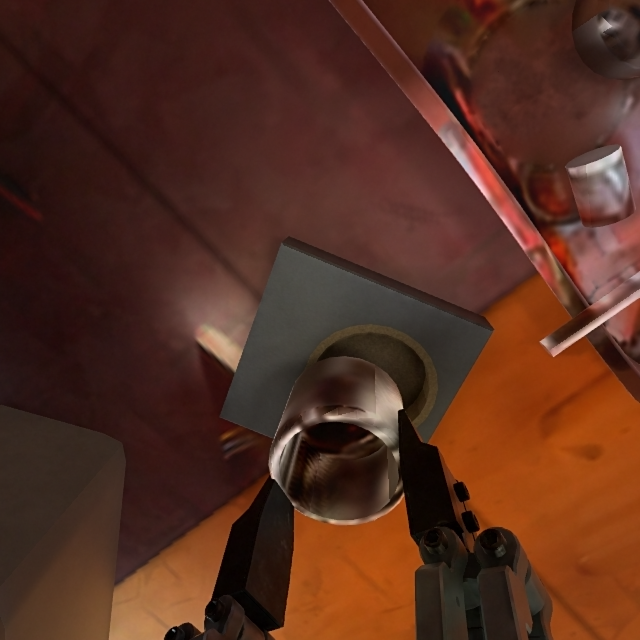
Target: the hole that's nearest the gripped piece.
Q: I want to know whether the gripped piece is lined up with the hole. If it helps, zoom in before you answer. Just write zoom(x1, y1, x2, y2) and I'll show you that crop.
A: zoom(210, 260, 530, 580)
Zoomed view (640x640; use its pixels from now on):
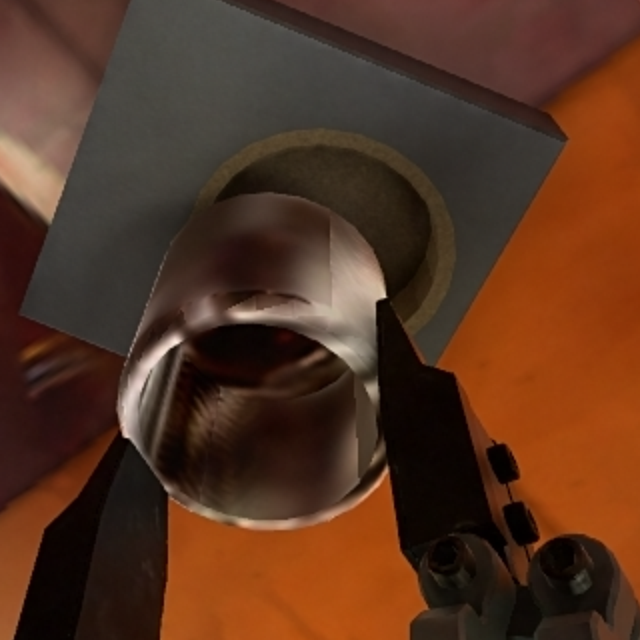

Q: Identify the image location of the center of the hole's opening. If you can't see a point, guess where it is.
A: (318, 253)

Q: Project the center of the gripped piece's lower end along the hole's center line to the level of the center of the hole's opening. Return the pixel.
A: (271, 289)

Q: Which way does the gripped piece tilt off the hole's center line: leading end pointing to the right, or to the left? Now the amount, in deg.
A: 0.7° right

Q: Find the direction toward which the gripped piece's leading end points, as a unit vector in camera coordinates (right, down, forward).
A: [0.12, -0.33, 0.93]

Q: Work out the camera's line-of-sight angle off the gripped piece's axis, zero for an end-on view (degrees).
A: 31.3

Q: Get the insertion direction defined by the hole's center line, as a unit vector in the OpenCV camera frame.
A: [0.11, -0.33, 0.94]

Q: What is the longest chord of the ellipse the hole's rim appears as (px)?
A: 238

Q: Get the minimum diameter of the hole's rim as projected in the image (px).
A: 208

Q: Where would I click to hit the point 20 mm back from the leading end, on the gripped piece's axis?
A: (264, 345)

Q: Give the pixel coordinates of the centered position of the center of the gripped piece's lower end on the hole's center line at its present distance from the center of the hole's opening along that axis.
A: (318, 259)

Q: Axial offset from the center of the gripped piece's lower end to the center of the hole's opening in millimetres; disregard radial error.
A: 2.8 mm

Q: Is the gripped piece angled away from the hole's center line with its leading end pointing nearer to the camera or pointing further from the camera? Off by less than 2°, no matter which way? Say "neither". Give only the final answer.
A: neither

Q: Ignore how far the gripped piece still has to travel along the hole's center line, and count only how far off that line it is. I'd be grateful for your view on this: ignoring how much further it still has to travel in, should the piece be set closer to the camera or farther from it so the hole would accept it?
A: closer

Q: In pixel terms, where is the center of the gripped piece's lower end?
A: (270, 295)

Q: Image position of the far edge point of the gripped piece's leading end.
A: (266, 390)
